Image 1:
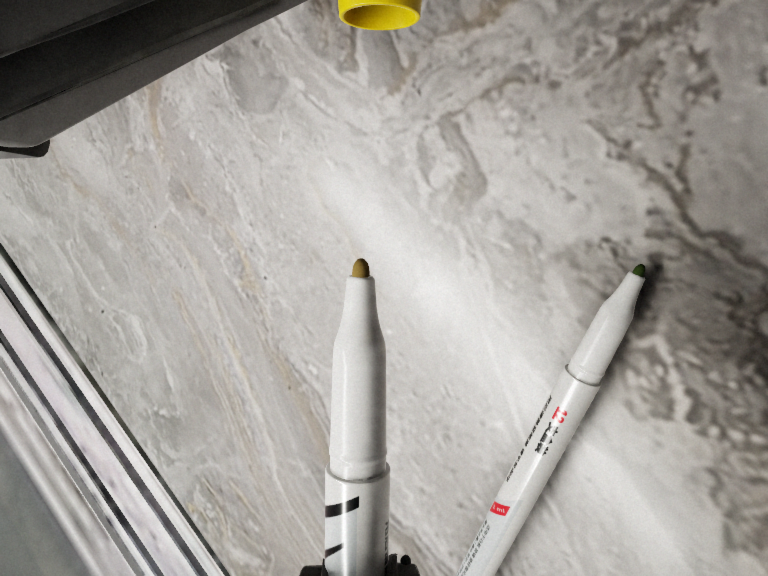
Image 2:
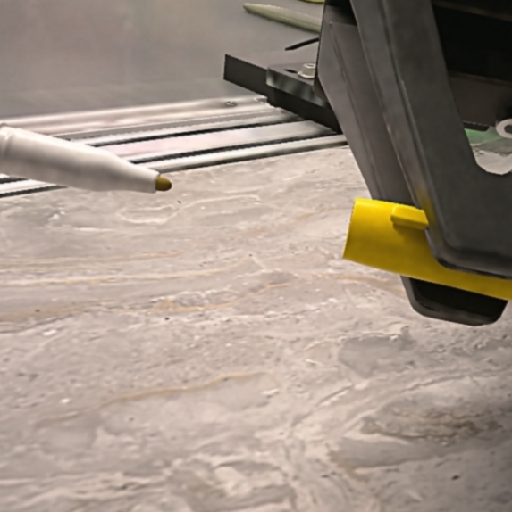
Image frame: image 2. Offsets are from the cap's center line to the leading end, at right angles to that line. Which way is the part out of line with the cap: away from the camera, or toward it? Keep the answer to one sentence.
It is out of line away from the camera.
